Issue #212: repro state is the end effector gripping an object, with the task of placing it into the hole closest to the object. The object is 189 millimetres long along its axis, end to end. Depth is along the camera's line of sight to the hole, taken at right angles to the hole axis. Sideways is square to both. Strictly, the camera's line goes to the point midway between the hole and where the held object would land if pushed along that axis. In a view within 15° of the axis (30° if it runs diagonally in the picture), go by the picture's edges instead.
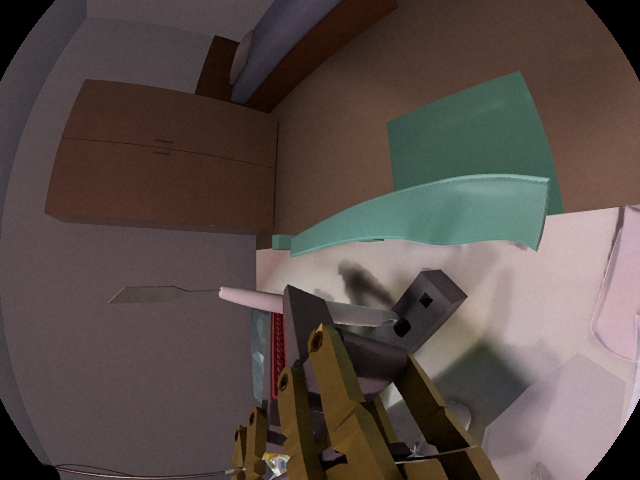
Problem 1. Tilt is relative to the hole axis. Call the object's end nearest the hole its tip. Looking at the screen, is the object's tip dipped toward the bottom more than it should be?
Yes
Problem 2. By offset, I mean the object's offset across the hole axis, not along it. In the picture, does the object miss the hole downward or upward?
It misses upward in the picture.
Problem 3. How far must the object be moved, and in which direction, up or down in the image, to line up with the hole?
8.5 mm down
